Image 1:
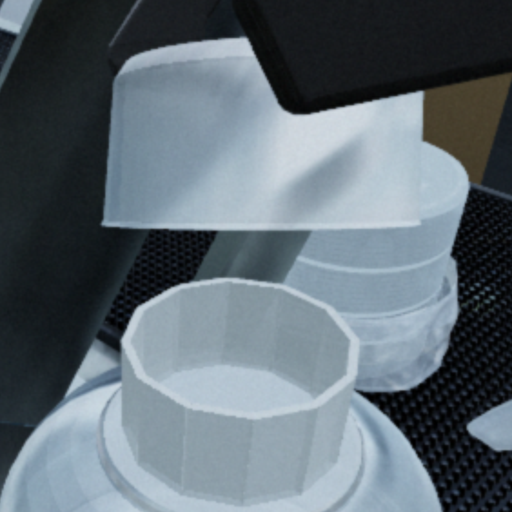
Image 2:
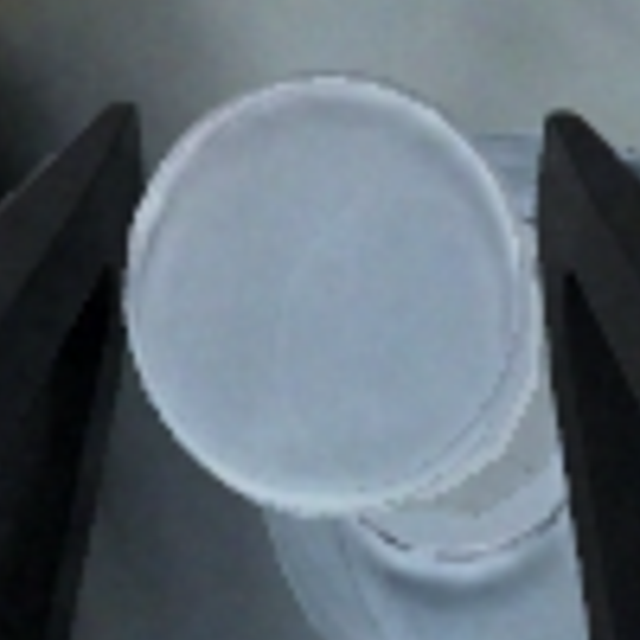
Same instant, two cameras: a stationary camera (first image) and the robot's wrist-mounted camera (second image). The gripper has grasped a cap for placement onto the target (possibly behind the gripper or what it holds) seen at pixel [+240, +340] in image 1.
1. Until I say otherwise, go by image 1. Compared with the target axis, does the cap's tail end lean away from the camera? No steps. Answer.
Yes

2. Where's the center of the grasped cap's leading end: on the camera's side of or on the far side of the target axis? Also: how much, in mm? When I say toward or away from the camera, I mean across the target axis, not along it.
Camera's side, 0.3 mm

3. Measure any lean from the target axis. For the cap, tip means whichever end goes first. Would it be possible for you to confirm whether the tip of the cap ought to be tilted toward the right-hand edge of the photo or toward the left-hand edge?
It ought to be tilted toward the left-hand edge.

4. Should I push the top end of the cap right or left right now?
Right

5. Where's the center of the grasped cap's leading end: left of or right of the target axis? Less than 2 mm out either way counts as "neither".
neither
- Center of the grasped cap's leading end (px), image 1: (255, 223)
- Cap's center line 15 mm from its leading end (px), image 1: (259, 107)
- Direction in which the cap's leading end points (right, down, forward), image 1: [0.01, 0.97, 0.25]
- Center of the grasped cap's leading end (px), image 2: (335, 290)
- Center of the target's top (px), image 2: (401, 330)
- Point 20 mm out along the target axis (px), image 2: (339, 288)
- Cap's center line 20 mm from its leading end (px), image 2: (340, 267)
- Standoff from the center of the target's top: 20.0 mm
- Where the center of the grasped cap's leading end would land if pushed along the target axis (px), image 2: (398, 332)
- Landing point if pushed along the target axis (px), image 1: (242, 341)

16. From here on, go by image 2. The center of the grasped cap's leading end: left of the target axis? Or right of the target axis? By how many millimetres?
Left, 0.4 mm
